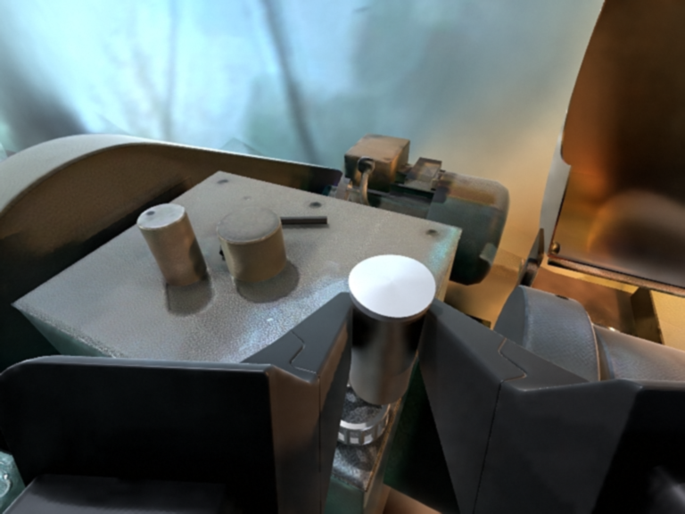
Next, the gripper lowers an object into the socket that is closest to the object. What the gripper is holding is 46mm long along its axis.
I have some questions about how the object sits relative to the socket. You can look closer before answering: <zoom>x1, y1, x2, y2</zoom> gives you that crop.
<zoom>270, 230, 530, 490</zoom>
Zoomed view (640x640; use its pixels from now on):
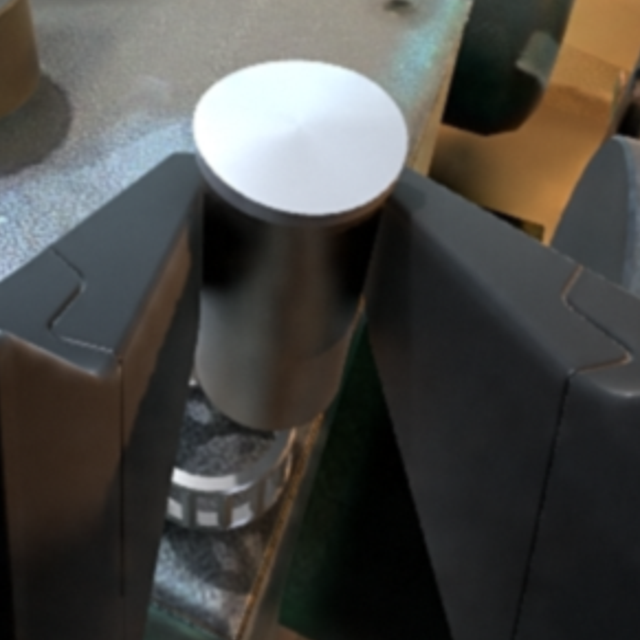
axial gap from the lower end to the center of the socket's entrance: 11.5 mm
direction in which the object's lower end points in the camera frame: [0.00, 0.75, 0.66]
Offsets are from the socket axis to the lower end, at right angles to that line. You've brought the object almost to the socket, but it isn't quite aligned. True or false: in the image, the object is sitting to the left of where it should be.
False
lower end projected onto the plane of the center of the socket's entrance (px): (264, 404)
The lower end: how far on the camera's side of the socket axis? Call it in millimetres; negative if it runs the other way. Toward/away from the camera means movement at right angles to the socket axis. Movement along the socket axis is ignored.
-1.0
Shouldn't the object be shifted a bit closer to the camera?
Yes
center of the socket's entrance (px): (210, 406)
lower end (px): (267, 362)
